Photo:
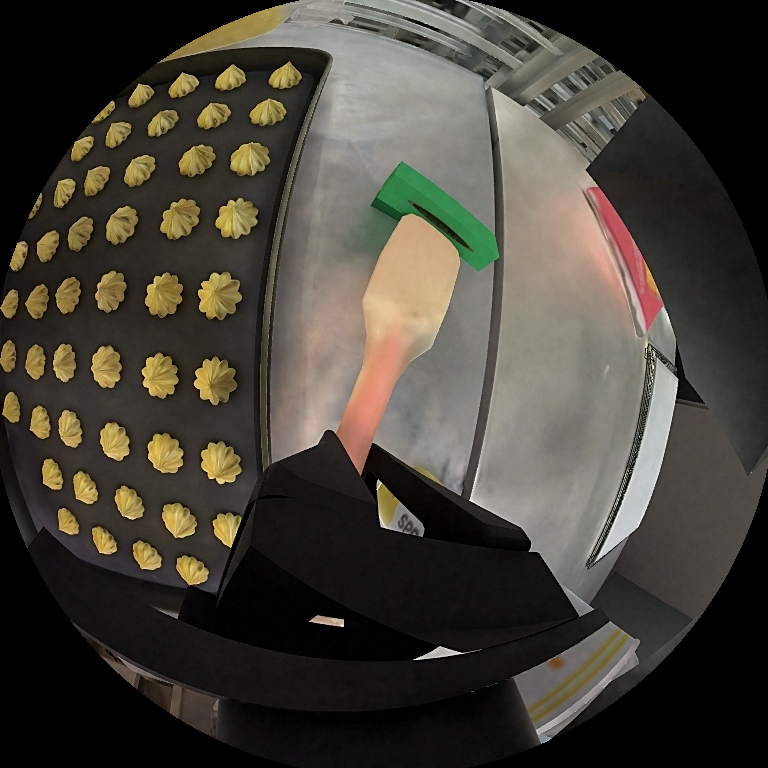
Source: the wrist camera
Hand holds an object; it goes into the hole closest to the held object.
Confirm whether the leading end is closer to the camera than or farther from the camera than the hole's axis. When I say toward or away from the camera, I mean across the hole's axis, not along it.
Farther
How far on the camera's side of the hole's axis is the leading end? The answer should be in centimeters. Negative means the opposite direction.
-0.18
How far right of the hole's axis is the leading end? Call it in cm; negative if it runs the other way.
-0.36
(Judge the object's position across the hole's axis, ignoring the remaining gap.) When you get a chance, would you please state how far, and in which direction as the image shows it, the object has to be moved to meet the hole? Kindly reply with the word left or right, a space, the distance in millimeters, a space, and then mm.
right 3.6 mm
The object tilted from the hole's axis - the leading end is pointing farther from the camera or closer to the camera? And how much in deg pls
5 deg closer
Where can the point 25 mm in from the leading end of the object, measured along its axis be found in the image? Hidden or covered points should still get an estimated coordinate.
(428, 251)
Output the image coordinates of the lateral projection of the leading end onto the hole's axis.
(442, 228)
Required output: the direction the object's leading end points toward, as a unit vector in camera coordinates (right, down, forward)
[0.33, -0.88, 0.34]
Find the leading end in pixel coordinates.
(436, 230)
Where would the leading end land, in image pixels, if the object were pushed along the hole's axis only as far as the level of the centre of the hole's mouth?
(437, 227)
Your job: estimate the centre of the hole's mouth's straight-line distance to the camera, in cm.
19.6 cm
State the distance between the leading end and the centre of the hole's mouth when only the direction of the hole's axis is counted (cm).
0.39
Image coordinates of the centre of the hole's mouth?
(442, 226)
